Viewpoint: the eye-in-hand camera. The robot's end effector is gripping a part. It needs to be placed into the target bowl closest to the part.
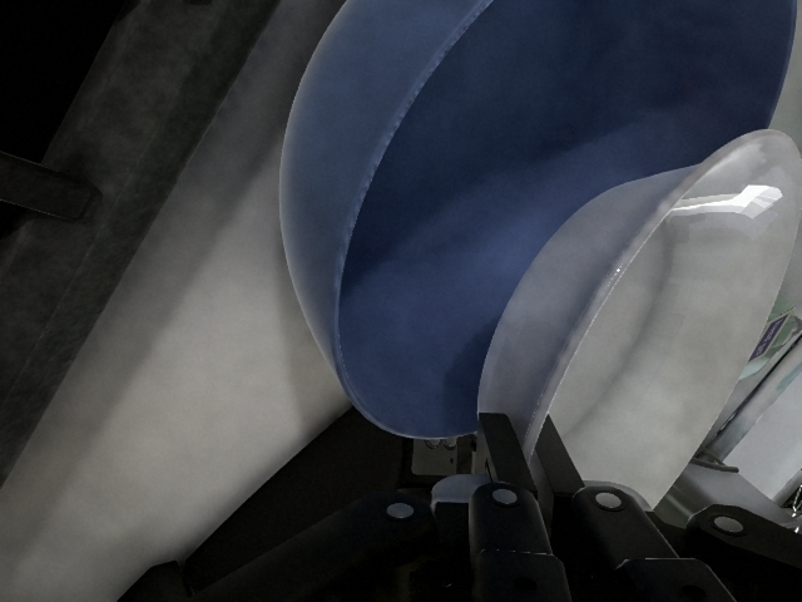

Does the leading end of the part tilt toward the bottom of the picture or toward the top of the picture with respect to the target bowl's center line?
down

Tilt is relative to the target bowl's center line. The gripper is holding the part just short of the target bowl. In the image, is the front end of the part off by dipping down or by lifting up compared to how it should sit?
down

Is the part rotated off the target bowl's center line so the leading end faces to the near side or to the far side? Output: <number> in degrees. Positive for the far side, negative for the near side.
-1

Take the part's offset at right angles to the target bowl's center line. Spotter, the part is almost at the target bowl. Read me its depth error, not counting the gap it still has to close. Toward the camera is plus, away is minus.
-15 mm

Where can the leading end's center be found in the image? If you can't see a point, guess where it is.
(573, 326)

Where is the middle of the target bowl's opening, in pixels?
(584, 215)

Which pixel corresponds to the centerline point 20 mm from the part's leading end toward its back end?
(631, 357)

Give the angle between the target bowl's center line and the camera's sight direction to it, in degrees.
61

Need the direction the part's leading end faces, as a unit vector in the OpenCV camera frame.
[-0.68, -0.42, 0.60]

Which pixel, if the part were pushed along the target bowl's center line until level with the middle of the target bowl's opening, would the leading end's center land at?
(546, 304)

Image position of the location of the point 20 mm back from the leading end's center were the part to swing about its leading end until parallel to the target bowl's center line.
(624, 368)
